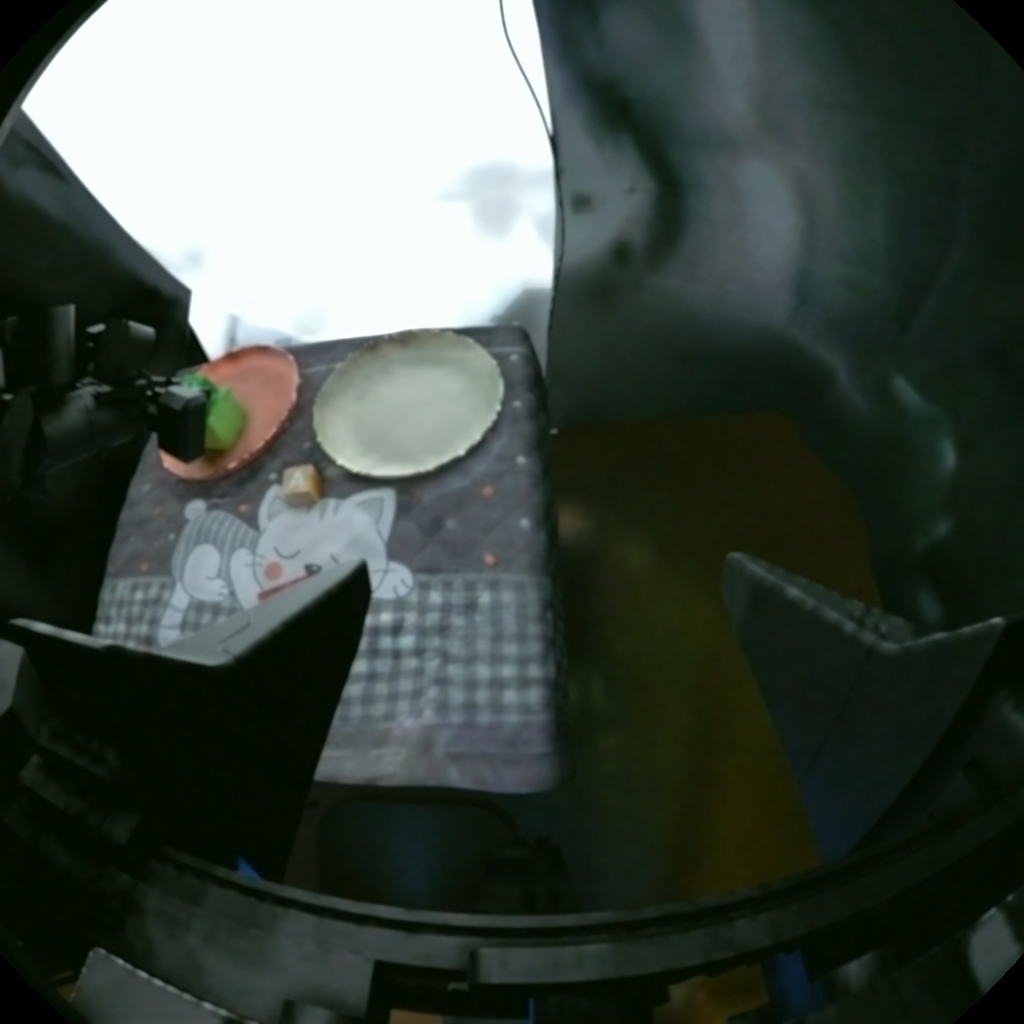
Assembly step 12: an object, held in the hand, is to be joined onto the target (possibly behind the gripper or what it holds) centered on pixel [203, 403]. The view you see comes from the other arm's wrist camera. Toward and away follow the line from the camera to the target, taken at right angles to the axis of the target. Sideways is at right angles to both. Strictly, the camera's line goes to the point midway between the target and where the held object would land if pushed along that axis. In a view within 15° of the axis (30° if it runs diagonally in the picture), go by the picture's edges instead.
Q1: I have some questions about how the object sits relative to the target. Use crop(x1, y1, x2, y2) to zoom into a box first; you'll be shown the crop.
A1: crop(150, 340, 260, 450)
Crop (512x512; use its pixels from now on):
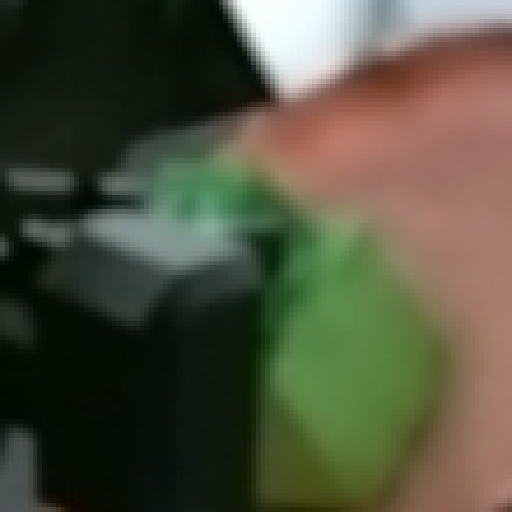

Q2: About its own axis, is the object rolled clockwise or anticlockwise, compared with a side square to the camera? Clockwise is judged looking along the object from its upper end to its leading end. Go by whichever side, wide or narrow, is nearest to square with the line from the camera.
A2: Anticlockwise

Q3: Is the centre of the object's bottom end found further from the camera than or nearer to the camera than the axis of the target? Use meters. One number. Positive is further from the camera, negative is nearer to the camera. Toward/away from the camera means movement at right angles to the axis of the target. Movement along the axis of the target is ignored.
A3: -0.0061

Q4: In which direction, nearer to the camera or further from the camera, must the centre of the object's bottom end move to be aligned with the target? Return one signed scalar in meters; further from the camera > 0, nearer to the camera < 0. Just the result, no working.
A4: 0.0061

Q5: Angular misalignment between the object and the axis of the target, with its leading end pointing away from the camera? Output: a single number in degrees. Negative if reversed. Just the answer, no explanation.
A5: 9.4

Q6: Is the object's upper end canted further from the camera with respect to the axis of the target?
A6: No

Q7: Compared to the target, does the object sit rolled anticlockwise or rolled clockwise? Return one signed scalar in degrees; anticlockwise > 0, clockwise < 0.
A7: 0.9

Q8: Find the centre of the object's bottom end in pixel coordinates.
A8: (251, 286)

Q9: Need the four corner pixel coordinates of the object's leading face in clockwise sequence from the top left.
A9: (227, 226), (324, 230), (277, 350), (180, 343)

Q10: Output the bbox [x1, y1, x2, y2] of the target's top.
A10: [133, 217, 365, 384]

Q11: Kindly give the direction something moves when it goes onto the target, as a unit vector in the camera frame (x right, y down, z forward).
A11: [0.02, 0.45, 0.89]

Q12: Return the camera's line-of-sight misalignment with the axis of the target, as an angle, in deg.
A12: 55.3°

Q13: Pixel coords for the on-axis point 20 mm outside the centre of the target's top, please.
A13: (206, 244)

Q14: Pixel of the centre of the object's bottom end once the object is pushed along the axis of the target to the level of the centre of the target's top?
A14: (263, 301)

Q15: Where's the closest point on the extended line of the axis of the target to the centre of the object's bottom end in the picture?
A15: (235, 282)

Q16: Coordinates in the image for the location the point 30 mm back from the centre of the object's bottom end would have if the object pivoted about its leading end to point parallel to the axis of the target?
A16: (189, 204)
